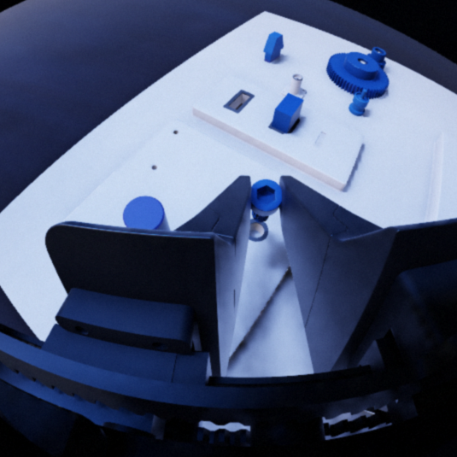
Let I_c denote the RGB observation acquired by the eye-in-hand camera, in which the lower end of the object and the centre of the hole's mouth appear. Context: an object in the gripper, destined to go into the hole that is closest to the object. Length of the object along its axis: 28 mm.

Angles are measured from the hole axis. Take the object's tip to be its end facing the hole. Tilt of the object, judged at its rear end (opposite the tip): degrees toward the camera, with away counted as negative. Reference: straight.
13°
